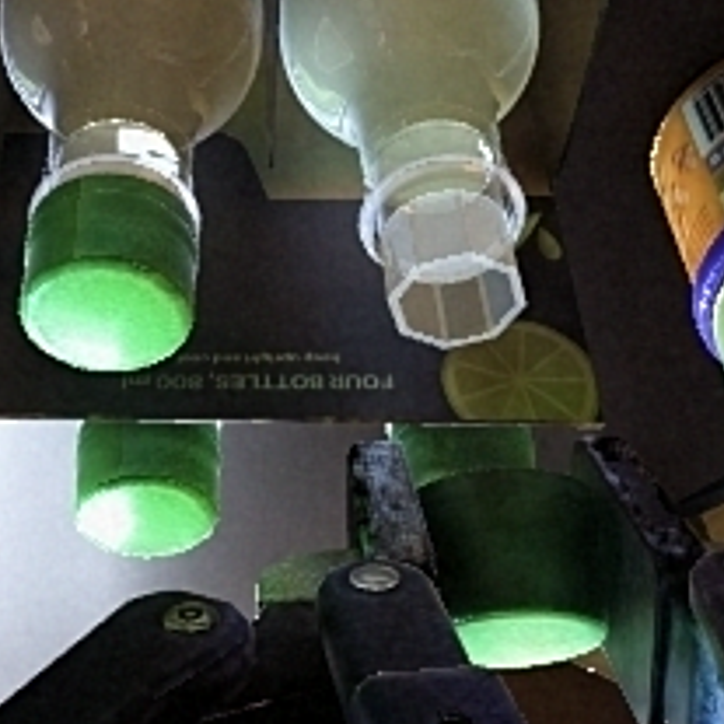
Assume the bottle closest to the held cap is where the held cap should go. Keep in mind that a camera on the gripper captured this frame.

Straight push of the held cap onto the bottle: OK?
No. Tilt the held cap's tail end 3 deg to the right and 12 deg toward the viewer, pivoting on its leading end. Move the held cap 2.2 mm toward the viewer. Then guide it straight on.

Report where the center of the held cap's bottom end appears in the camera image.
(493, 507)

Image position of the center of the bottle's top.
(457, 301)

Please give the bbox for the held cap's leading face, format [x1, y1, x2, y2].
[394, 467, 594, 542]

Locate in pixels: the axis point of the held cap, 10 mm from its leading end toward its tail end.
(502, 582)

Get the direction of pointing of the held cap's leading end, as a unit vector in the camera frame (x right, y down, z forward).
[-0.03, -0.83, 0.55]

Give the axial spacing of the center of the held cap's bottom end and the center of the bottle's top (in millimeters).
34.5

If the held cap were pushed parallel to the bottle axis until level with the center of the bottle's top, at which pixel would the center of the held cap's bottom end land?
(458, 311)

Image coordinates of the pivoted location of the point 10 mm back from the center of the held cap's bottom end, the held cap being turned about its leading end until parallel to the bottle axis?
(506, 575)

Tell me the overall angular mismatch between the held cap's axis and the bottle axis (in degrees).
12
